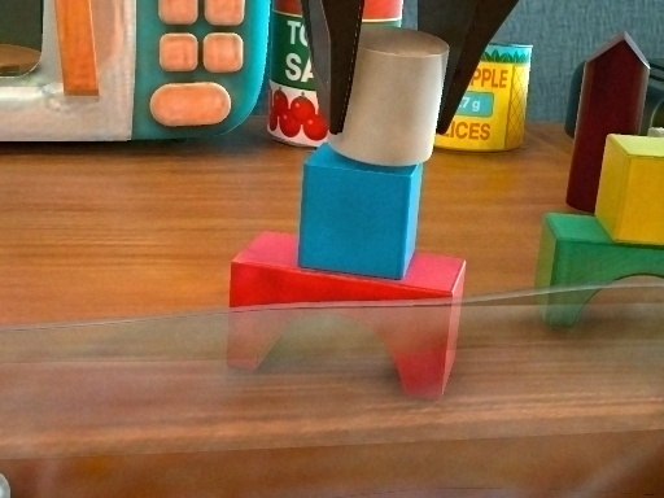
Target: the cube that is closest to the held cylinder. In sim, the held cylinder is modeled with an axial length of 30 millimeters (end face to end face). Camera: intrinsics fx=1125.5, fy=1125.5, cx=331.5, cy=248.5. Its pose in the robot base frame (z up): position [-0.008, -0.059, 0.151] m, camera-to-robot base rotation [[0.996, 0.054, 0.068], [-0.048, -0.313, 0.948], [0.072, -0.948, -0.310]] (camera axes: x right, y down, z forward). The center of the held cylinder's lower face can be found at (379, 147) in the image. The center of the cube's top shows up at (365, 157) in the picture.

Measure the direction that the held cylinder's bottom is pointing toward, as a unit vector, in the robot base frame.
[-0.04, 0.13, -0.99]
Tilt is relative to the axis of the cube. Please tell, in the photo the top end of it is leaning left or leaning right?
right
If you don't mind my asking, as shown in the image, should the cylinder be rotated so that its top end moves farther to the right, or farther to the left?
Its top end should move 3° farther to the left.
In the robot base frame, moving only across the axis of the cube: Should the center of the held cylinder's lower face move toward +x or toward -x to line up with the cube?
-x
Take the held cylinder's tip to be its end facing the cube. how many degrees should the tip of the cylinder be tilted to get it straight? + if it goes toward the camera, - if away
+7°
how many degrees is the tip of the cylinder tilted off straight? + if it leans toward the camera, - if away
-7°
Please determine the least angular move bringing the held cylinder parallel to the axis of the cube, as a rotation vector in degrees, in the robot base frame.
[-8, -2, 0]
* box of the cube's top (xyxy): [301, 140, 424, 176]
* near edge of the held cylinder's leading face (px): (377, 165)
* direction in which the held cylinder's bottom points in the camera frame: [-0.12, 0.90, 0.43]
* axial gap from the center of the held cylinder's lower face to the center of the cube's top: 3.1 mm
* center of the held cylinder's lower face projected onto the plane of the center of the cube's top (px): (378, 158)
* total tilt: 8°
